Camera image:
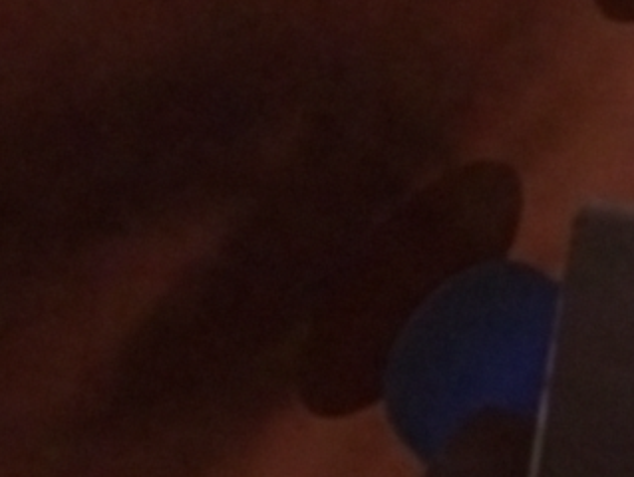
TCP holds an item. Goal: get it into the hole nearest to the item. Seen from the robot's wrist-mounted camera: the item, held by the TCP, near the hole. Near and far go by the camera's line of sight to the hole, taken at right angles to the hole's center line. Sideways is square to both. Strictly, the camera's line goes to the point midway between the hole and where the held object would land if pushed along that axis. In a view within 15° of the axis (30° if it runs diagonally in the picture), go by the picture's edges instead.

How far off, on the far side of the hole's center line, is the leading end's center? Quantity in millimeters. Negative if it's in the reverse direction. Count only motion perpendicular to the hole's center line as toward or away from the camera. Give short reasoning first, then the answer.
Leading end at (457, 344), hole at (413, 291)
Gap along the axis ≈ 4.6 mm
Pushed straight in, it lands at (396, 293)
Its miss has a component of 12.1 px towards the camera
Scale that way ≈ 7.59 px/mm
Offset = 12.1 / 7.59 = 1.6 mm
Answer: -1.6
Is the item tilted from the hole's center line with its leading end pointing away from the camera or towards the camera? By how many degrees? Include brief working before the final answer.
If it were straight, the item would be seen about 68° from end-on
It's seen about 57° from end-on
Its back end leans 68 - 57 = 11° towards the camera, so its leading end points away from the camera
Answer: 11° away
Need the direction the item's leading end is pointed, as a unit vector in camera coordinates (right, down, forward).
[-0.65, -0.49, 0.58]
